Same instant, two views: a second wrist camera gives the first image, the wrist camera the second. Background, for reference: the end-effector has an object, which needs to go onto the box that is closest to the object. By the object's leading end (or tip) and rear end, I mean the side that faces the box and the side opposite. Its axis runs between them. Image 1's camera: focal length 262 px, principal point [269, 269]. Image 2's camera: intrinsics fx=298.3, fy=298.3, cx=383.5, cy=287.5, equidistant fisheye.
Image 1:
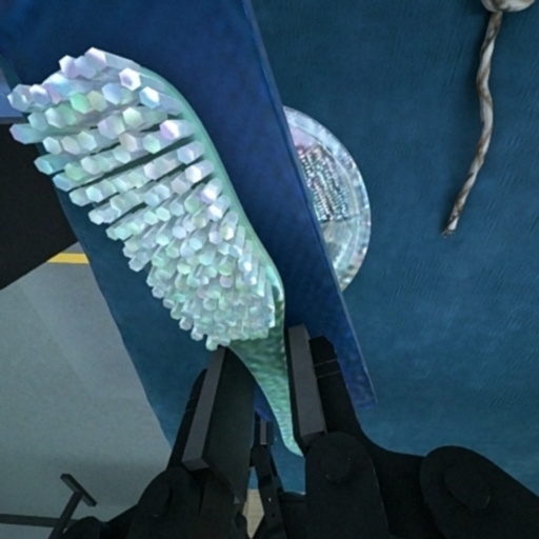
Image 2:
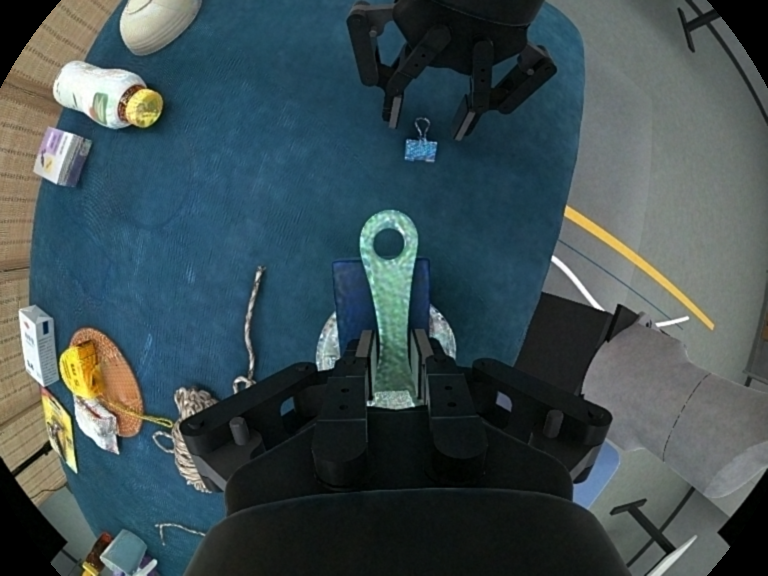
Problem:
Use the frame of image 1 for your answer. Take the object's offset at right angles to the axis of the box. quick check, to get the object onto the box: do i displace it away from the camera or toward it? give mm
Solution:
toward the camera, 20.2 mm
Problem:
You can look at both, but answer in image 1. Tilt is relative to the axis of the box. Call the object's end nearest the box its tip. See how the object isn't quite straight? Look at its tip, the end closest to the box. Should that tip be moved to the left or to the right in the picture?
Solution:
Right
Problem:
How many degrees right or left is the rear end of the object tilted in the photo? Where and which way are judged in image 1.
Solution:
2° right.
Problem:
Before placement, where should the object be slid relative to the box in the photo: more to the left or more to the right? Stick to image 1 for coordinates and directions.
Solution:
It should be slid more to the left.
